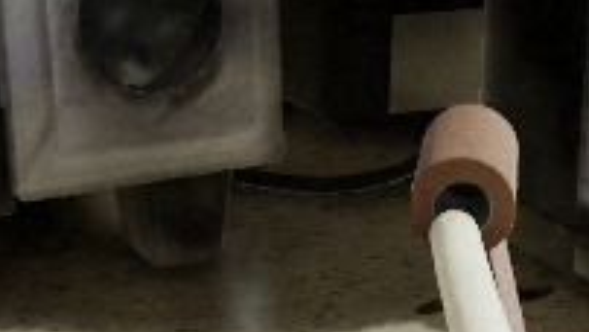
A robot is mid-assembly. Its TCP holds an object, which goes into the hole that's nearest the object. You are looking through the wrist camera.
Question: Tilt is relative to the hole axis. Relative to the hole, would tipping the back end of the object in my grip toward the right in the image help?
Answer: No
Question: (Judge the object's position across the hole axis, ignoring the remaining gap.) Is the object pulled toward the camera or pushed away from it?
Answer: pushed
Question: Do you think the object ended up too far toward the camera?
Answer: No
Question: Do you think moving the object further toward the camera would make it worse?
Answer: No
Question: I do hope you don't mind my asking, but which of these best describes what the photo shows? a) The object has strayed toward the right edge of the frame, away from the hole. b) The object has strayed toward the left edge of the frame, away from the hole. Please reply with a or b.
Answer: b
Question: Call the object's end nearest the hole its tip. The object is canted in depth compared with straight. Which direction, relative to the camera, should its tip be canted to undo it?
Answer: Toward the camera
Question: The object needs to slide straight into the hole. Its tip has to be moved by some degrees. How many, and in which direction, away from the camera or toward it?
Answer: 2 degrees, toward the camera.
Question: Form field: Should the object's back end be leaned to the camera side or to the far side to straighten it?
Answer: The back end should be leaned 2° to the far side.
